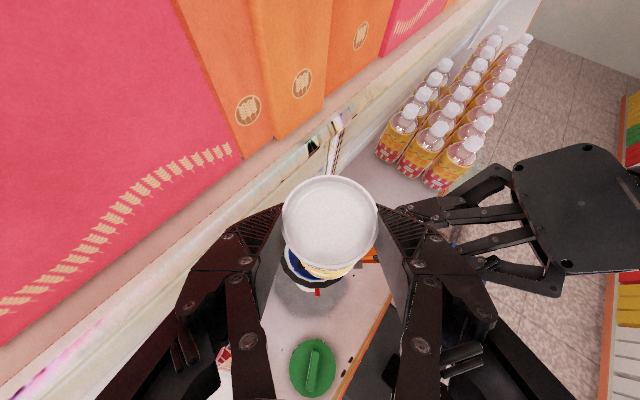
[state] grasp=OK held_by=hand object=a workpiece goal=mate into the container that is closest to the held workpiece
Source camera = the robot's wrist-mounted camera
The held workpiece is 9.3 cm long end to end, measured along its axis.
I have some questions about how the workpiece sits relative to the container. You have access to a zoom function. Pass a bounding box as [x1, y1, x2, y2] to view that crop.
[240, 160, 410, 330]
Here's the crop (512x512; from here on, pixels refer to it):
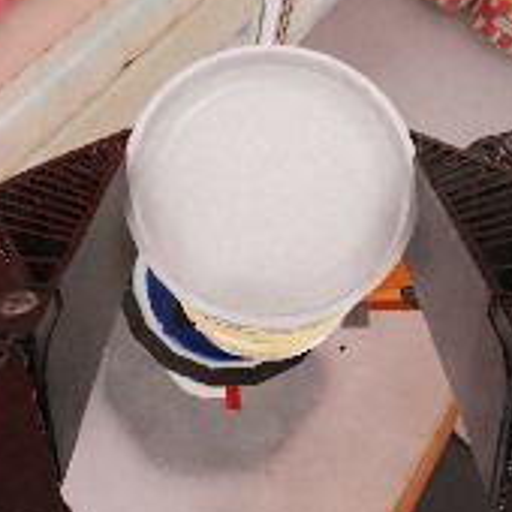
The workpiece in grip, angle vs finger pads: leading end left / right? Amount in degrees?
0°
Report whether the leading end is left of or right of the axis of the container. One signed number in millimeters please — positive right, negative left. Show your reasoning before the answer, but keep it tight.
Leading end at (264, 264), container at (230, 264)
Gap along the axis ≈ 3.6 mm
Pushed straight in, it lands at (263, 267)
Its miss has a component of 33.6 px right
Scale that way ≈ 2.89 px/mm
Offset = 33.6 / 2.89 = 11.6 mm
Answer: 11.6
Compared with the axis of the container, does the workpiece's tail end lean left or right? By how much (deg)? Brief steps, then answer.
Leading end at (264, 264)
50 mm back along its center line: (266, 226)
If it were straight, that would be at (282, 224)
The difference has a component of 15.9 px left
At about 3.7 px/mm, that's 15.9 / 3.7 = 4.3 mm
Its tail end leans asin(4.3 / 50) = 5° that way, so its leading end points right
Answer: Left, 5°
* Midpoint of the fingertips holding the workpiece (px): (268, 171)
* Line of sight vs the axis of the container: 13°
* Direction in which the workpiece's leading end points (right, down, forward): [0.02, 0.41, 0.91]
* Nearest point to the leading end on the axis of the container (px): (230, 261)
